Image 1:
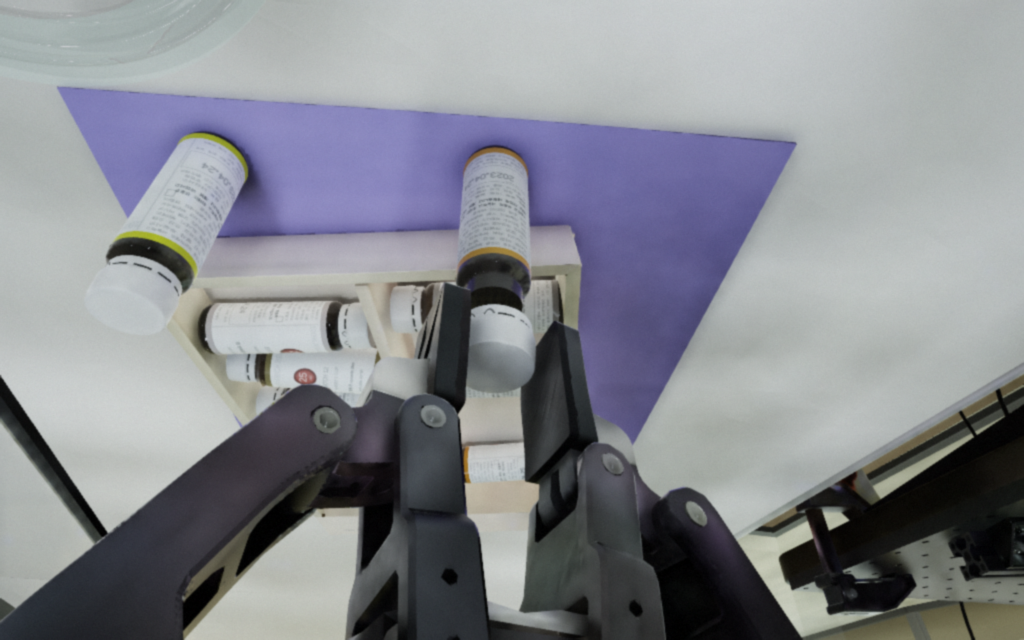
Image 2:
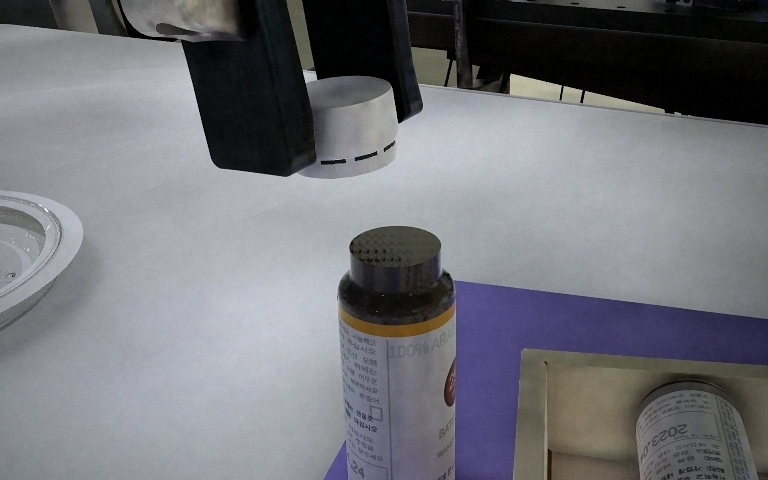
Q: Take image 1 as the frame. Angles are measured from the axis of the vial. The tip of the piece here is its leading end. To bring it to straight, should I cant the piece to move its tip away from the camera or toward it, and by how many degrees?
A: Tip toward the camera, 4°

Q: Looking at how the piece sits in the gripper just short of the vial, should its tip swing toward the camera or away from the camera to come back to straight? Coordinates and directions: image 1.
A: Its tip should swing 4° toward the camera.

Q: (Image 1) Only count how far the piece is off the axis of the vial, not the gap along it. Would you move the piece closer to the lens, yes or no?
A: No

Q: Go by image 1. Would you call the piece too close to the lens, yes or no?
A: Yes

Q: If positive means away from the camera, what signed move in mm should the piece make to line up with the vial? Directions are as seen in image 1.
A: +9.7 mm

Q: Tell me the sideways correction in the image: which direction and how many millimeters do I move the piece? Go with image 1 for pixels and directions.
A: Left, 0.7 mm

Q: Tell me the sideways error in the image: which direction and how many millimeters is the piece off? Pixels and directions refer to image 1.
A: Right, 0.7 mm
